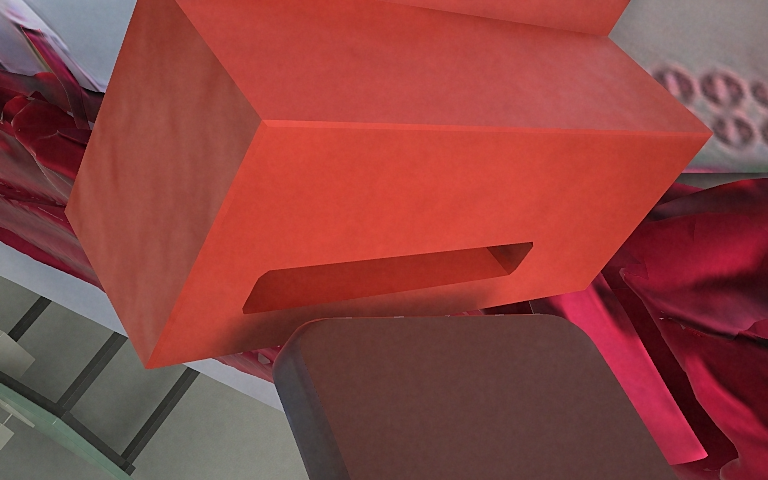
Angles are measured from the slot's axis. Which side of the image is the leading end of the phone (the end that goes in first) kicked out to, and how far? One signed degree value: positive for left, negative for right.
-8°
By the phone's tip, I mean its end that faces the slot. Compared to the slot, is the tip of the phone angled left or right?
Right.
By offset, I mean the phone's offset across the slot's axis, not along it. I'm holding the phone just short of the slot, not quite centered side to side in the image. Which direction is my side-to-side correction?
Rightward.
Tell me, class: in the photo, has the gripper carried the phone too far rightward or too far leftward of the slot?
It has carried it too far leftward.
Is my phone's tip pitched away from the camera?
Yes.
